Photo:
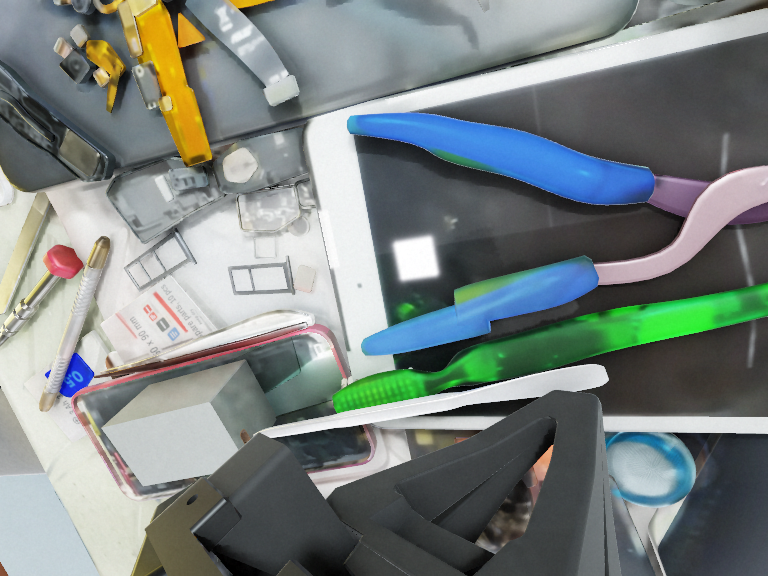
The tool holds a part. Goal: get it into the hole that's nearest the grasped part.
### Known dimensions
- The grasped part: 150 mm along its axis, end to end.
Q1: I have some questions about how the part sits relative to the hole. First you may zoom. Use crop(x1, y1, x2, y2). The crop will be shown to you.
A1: crop(220, 390, 320, 490)
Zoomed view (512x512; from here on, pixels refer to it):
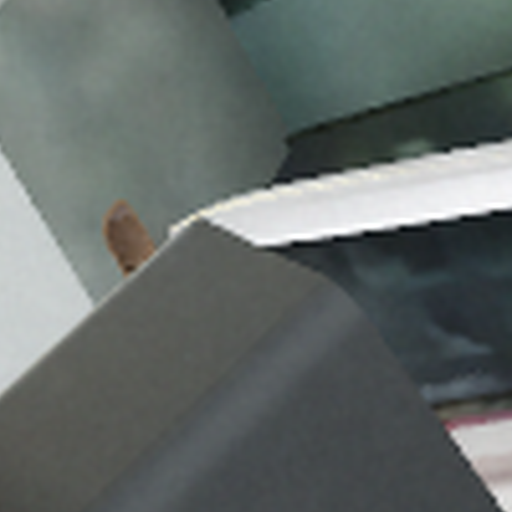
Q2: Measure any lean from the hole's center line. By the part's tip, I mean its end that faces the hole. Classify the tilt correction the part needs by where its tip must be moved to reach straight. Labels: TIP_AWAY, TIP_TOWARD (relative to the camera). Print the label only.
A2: TIP_TOWARD
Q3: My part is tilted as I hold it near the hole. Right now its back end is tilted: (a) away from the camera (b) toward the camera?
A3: b
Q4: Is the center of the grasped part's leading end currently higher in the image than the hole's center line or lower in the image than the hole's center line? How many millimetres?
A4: higher, 0.3 mm
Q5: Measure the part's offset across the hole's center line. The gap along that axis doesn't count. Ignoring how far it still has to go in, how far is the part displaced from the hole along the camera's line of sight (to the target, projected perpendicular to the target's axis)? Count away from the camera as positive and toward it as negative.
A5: +2.8 mm
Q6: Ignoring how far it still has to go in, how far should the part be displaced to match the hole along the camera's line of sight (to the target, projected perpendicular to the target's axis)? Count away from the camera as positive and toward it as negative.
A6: -2.8 mm
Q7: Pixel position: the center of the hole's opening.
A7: x=131, y=246
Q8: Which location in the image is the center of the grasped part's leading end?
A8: x=170, y=234
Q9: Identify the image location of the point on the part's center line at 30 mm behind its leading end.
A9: x=423, y=189
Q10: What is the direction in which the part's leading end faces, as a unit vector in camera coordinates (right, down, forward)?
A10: [-0.84, 0.28, 0.46]
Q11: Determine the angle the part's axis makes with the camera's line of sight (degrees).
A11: 43°
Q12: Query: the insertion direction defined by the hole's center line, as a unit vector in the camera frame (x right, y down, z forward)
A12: [-0.92, 0.27, 0.29]
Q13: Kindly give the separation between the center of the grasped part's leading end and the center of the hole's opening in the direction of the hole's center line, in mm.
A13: 2.1 mm
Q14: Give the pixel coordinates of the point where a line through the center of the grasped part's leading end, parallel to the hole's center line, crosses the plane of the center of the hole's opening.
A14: x=150, y=238
